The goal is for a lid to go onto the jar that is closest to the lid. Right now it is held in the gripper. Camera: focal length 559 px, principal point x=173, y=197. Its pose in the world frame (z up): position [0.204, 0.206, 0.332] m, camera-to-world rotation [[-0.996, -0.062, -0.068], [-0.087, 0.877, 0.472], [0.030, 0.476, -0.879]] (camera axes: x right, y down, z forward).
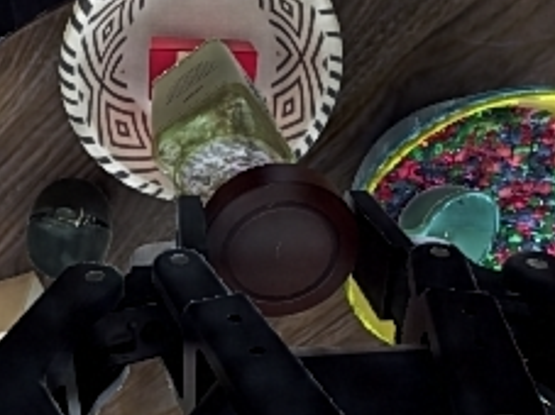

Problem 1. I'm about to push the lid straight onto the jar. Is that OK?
Not yet. Move the lid 8.1 mm to the left and 3.7 mm nearer to the camera. Then push it straight on.
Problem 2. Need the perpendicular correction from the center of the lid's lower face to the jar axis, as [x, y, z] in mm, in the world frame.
[8.9, -0.1, 0.0]
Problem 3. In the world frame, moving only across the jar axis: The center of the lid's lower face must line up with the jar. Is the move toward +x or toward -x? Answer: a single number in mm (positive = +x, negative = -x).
8.9
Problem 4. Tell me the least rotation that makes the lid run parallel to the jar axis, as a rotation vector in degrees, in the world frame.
[0, 0, 0]
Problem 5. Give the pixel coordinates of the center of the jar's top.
x=231, y=187
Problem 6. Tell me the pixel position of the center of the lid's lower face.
x=272, y=231
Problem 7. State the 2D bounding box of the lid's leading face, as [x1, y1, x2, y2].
[198, 162, 347, 292]
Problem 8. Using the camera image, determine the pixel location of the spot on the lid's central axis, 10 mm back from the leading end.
x=278, y=250
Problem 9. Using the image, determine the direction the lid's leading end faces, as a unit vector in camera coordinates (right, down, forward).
[-0.03, -0.47, 0.88]
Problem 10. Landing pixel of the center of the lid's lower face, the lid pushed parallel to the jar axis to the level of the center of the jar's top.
x=257, y=189
